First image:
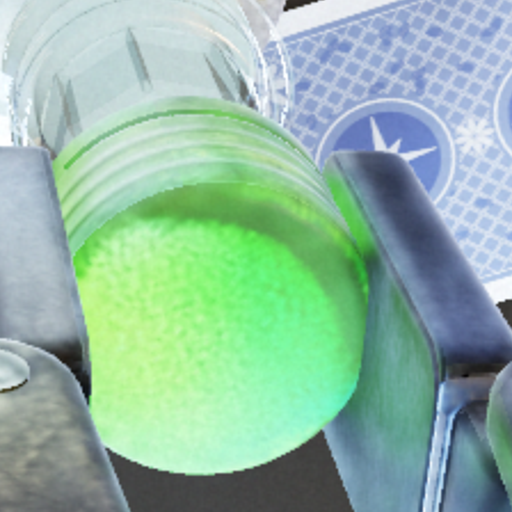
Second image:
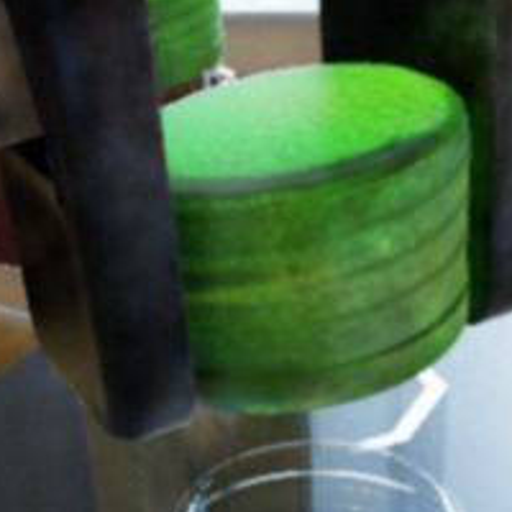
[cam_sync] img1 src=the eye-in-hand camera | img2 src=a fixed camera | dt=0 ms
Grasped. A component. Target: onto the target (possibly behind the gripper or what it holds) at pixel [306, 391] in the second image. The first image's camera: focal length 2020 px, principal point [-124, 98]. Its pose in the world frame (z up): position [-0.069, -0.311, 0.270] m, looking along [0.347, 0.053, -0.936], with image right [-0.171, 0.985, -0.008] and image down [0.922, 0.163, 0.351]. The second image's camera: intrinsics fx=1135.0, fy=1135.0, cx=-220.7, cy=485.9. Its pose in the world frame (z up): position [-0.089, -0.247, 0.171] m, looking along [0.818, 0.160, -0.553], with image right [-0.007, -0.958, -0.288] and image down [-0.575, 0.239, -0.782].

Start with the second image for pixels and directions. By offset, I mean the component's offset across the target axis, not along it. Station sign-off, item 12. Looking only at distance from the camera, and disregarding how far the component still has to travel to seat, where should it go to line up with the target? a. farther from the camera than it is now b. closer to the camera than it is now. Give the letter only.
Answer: b
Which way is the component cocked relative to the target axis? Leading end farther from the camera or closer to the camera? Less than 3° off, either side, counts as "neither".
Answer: neither
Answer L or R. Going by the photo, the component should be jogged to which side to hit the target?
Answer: R
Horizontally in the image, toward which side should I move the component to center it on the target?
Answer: The right.
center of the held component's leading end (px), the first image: [178, 237]
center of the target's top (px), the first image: [166, 189]
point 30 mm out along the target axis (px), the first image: [219, 353]
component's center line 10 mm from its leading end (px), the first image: [196, 291]
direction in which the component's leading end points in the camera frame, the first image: [-0.01, -0.36, 0.93]
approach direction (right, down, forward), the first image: [0.01, -0.35, 0.94]
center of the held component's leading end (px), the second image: [287, 326]
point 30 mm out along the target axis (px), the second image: [293, 38]
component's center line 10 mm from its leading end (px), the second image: [279, 218]
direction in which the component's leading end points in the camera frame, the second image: [0.30, 0.78, 0.54]
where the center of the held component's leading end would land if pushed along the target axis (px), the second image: [290, 382]
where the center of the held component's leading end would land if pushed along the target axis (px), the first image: [169, 210]
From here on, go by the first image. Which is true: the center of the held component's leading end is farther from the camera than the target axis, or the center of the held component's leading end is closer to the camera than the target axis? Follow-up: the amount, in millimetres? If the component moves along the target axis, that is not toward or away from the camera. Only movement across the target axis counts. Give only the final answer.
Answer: 2 mm farther
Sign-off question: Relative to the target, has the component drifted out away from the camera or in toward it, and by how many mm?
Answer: Out away from the camera, 2 mm
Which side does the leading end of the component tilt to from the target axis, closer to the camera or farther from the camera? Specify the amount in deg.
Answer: 0.9° closer
